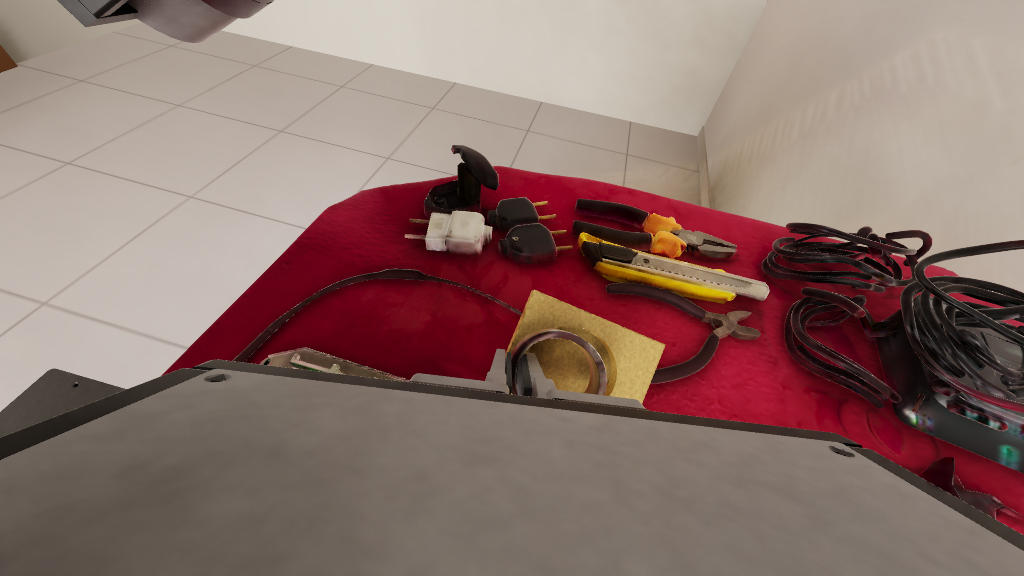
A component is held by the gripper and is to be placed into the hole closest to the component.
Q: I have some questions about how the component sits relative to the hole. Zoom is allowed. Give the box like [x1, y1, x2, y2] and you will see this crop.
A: [460, 250, 680, 470]
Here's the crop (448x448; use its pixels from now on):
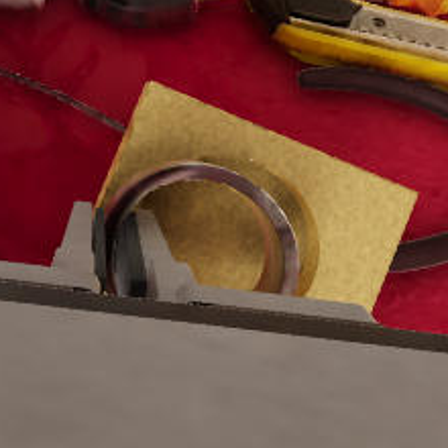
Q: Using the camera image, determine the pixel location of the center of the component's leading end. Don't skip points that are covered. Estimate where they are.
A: (189, 247)
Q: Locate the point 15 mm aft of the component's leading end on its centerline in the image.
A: (198, 259)
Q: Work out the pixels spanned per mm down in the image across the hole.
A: 4.1
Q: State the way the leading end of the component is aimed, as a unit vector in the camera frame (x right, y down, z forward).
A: [-0.03, 0.03, 1.00]
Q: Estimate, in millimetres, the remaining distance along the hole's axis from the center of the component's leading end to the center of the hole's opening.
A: Hard to tell from nearly end-on: roughly 0 to 12 mm. A look from the side would help.
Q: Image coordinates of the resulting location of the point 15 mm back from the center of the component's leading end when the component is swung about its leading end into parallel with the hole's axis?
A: (198, 259)
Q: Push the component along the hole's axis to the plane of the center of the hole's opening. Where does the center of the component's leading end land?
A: (187, 244)
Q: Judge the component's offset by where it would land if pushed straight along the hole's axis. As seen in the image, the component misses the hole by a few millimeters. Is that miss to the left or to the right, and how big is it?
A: To the left, 9.8 mm
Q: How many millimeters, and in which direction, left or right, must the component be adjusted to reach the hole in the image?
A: 9.8 mm, right
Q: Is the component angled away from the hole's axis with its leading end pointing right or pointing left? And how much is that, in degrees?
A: 0°
